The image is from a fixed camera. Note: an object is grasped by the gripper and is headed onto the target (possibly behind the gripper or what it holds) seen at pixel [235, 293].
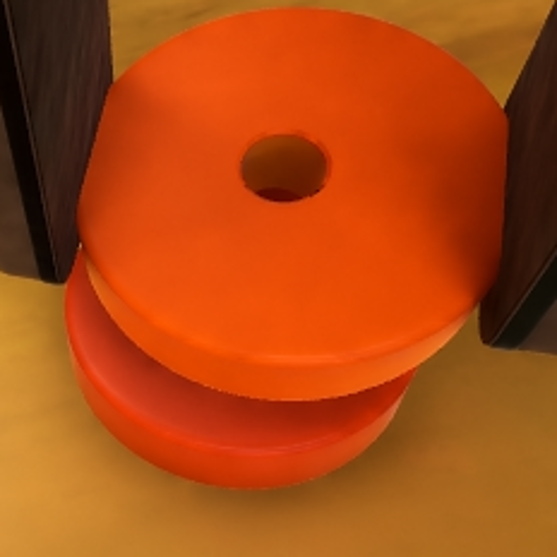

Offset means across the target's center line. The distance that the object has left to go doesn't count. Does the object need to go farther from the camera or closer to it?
Closer to the camera, by 1.8 mm.
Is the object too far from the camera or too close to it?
Too far from the camera, by 1.8 mm.
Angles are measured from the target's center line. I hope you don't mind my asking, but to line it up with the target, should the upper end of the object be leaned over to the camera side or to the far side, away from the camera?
Far side
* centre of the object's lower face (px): (272,221)
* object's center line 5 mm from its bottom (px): (278,193)
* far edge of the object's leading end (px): (295,70)
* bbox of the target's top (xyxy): [63, 165, 428, 454]
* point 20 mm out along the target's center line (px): (253,164)
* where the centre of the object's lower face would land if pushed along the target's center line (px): (262,283)
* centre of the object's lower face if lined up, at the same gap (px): (244,232)
